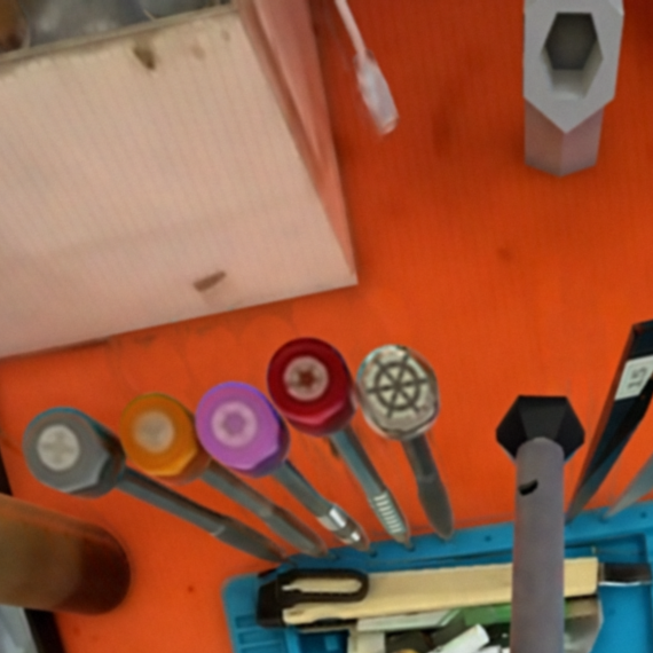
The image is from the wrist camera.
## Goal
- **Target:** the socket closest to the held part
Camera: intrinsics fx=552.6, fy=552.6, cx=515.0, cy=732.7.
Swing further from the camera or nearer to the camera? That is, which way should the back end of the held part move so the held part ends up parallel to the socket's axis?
Nearer

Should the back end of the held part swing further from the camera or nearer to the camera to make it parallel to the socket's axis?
Nearer

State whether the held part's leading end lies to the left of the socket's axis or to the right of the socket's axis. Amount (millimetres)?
Left, 6.9 mm

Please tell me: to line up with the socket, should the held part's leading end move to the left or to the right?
Right

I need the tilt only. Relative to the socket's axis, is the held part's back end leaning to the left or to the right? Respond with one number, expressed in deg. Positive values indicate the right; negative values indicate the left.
-0.3

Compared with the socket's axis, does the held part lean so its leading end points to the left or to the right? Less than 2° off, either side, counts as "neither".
neither

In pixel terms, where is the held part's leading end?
(540, 426)

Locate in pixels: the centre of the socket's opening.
(570, 58)

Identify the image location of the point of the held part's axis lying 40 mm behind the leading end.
(537, 629)

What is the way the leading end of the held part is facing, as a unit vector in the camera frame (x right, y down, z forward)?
[0.03, -0.95, 0.32]

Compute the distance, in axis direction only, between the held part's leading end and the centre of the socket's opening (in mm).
145.3 mm

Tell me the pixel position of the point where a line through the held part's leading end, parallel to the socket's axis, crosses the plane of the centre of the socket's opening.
(545, 60)

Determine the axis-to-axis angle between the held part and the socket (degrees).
4.8°
